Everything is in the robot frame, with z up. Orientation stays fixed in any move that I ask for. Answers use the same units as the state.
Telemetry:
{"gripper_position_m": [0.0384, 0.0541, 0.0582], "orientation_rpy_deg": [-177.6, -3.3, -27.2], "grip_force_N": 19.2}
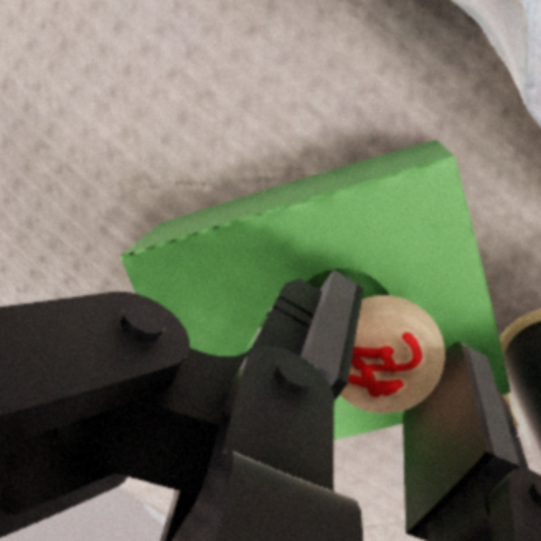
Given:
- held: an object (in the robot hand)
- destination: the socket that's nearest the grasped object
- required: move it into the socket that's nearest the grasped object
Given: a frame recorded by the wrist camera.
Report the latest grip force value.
19.2 N
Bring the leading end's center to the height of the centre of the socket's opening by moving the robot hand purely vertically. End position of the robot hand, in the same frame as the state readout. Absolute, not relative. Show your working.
Now at [0.0384, 0.0541, 0.0582]
Move by [0.0000, 0.0000, -0.0180]
x: 0.0384 + 0.0000 = 0.0384
y: 0.0541 + 0.0000 = 0.0541
z: 0.0582 - 0.0180 = 0.0402
So: [0.0384, 0.0541, 0.0402]
